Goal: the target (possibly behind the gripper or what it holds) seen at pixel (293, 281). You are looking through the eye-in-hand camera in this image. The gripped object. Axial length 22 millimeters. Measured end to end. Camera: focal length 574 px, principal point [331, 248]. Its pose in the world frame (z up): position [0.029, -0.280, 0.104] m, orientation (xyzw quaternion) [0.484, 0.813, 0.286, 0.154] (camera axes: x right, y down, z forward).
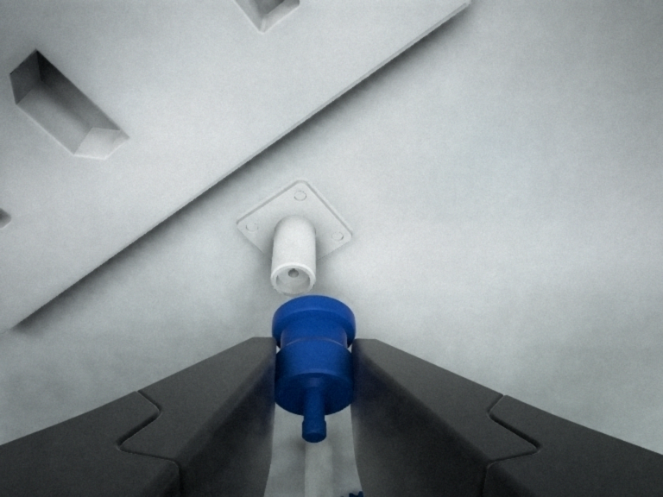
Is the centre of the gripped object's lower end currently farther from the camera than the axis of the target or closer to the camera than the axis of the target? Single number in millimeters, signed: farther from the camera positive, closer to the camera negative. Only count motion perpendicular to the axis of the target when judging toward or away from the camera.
2
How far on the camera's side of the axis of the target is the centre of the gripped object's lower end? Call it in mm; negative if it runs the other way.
-2
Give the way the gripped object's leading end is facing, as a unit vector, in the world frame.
[-0.09, -0.05, -0.99]
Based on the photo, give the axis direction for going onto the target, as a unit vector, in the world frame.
[0.00, 0.00, -1.00]
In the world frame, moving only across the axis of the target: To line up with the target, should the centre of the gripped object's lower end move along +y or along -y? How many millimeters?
-y, 4 mm
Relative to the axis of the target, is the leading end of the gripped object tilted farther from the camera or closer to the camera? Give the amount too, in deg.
Closer, 6 degrees
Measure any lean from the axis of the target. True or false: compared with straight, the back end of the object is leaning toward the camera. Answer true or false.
false
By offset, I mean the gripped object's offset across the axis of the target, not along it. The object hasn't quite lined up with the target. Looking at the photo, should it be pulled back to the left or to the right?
It should be pulled back to the left.
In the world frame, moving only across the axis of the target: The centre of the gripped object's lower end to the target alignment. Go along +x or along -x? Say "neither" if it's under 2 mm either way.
neither
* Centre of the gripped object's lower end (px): [313, 320]
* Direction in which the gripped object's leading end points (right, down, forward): [-0.02, -0.69, 0.72]
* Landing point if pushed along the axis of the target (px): [313, 291]
